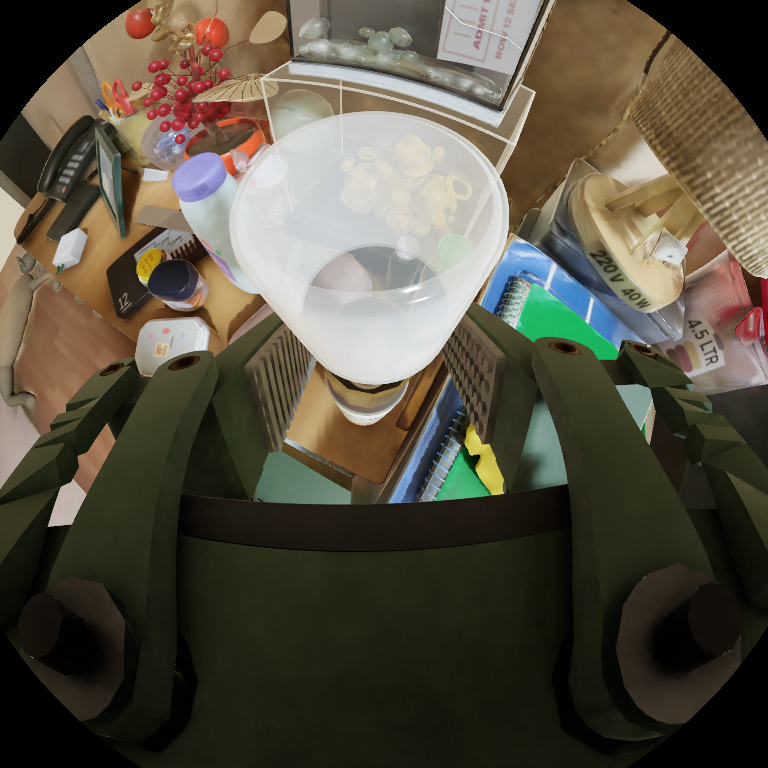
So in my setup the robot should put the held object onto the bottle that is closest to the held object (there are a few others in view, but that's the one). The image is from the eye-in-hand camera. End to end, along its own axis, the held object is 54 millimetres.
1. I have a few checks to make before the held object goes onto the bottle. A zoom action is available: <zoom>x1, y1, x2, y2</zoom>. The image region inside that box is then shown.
<zoom>190, 160, 560, 530</zoom>
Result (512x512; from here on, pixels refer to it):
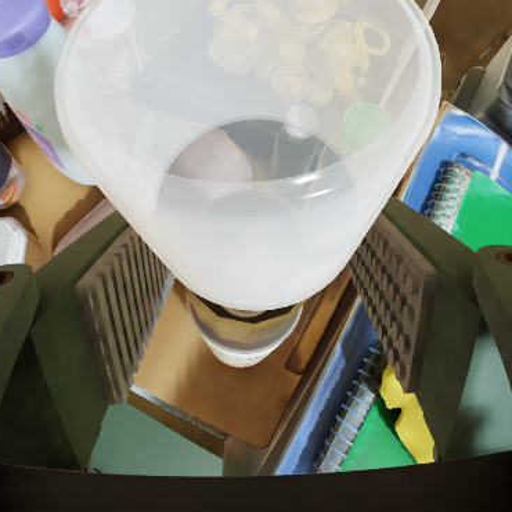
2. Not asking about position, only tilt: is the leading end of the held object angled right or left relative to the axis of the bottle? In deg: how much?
right, 4°
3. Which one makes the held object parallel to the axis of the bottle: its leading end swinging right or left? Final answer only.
left
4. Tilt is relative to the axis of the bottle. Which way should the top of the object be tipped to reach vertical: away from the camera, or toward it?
away
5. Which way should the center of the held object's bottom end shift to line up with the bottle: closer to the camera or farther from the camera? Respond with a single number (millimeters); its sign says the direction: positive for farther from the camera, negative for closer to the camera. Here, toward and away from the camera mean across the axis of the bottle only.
-3.4
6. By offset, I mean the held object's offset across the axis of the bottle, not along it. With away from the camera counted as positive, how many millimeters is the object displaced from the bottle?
3.4 mm
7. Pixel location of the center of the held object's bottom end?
(256, 204)
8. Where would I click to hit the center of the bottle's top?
(250, 256)
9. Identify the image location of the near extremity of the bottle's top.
(241, 328)
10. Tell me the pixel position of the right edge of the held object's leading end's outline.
(362, 217)
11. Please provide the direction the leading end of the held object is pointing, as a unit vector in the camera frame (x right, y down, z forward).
[0.00, 0.14, 0.99]
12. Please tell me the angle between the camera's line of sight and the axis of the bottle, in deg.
17°
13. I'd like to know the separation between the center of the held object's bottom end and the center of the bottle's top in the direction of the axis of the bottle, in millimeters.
28.0 mm
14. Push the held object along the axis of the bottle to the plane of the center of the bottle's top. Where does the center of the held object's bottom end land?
(251, 244)
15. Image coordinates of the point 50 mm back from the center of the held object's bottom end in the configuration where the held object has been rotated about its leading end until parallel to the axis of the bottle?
(278, 41)
